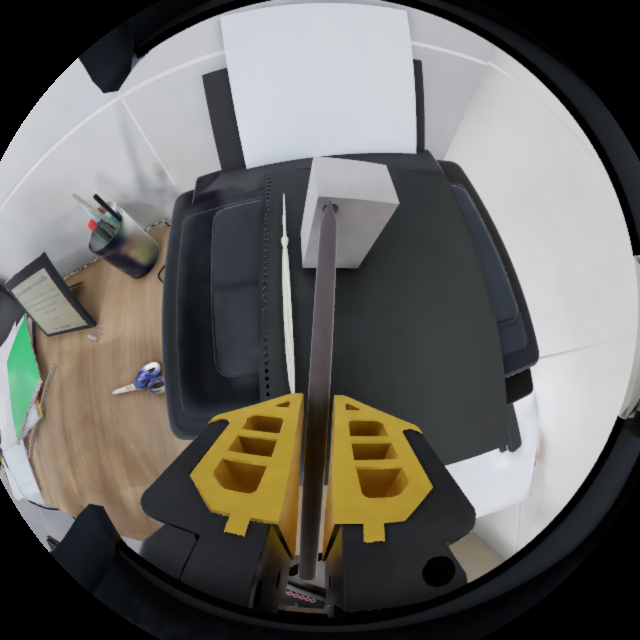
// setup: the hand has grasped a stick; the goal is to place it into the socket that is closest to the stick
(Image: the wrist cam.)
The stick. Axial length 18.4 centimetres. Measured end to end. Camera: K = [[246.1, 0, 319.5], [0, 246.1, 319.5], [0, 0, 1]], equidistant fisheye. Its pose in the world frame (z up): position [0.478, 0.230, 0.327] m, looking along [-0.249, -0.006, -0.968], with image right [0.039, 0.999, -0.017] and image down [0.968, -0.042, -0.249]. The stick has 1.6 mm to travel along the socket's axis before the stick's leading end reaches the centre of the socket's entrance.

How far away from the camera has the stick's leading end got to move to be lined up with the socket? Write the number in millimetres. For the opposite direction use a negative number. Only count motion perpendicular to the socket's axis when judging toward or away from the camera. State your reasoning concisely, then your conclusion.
Leading end at [329, 201], socket at [330, 209]
Gap along the axis ≈ 1.6 mm
Pushed straight in, it lands at [329, 198]
Its miss has a component of 10.5 px closer to the camera
Scale that way ≈ 1.2 px/mm
Offset = 10.5 / 1.2 = 8.8 mm
So: +8.8
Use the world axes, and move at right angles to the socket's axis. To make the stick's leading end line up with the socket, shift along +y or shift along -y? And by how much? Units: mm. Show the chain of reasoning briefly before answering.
Move right ≈ -0.3 mm, along [-0.04, 0.99, 0.11]
Move farther from the camera ≈ 8.7 mm, along [0.00, 0.11, -0.99]
y: -0.3 × 0.99 + 8.7 × 0.11 = 0.7 mm
So: +y, 0.7 mm
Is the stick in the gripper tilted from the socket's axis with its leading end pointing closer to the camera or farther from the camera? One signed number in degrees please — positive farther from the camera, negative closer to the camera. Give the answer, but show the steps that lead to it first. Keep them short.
If it were straight, the stick would be seen about 48° from end-on
It's seen about 48° from end-on
Its tail end leans 48 - 48 = 0°
So: 0
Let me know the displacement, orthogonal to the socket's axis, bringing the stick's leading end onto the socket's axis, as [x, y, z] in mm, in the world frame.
[0.0, 0.6, -8.7]
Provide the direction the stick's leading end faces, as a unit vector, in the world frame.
[-1.00, 0.10, -0.01]
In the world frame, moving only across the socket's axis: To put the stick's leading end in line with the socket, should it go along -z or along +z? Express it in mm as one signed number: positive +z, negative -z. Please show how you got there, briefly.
Move right ≈ -0.3 mm, along [-0.04, 0.99, 0.11]
Move farther from the camera ≈ 8.7 mm, along [0.00, 0.11, -0.99]
z: -0.3 × 0.11 + 8.7 × -0.99 = -8.6 mm
So: -8.6
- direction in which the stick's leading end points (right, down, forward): [0.06, -0.97, 0.25]
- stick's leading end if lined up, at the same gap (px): [330, 211]
